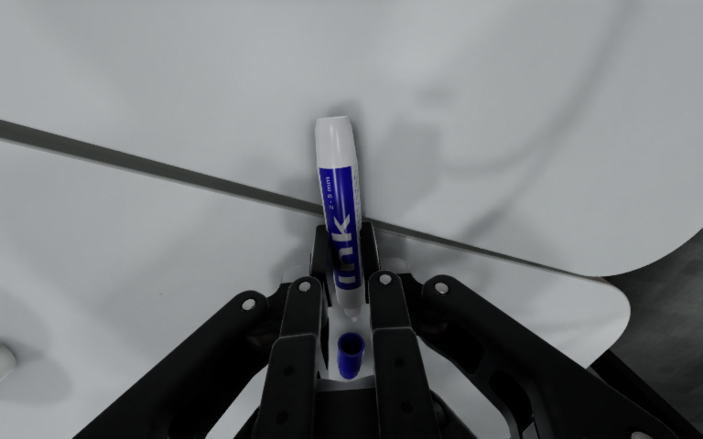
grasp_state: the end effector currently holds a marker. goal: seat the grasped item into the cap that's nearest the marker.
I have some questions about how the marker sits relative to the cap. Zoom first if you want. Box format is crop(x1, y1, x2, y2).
crop(300, 250, 410, 360)
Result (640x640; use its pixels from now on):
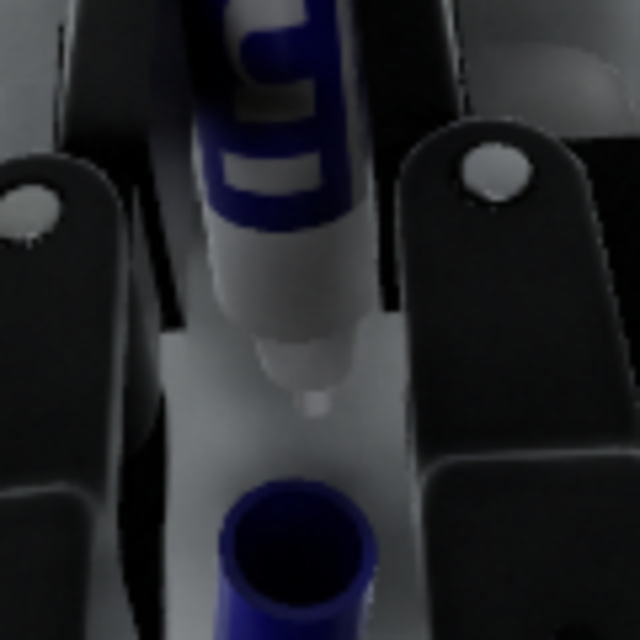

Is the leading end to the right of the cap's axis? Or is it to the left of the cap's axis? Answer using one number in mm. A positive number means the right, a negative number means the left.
-0.1

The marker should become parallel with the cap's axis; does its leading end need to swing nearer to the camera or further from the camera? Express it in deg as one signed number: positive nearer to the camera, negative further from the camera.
+2.7

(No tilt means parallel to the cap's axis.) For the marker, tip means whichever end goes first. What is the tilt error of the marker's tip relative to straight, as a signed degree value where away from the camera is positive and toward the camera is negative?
+2.7°

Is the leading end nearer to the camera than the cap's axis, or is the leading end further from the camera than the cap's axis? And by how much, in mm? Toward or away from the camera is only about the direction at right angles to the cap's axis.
0.3 mm nearer

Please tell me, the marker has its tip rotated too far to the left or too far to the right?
Too far to the right.

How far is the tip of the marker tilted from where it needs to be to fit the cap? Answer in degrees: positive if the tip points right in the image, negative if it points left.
+8.7°
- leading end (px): [314, 401]
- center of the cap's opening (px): [298, 546]
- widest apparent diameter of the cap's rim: 130 px
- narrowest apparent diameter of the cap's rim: 115 px
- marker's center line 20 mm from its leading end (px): [299, 264]
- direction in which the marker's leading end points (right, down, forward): [0.08, 0.89, 0.45]
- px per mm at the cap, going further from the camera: 7.7
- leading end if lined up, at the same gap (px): [315, 398]
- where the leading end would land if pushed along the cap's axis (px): [297, 548]
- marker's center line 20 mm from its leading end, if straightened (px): [330, 259]
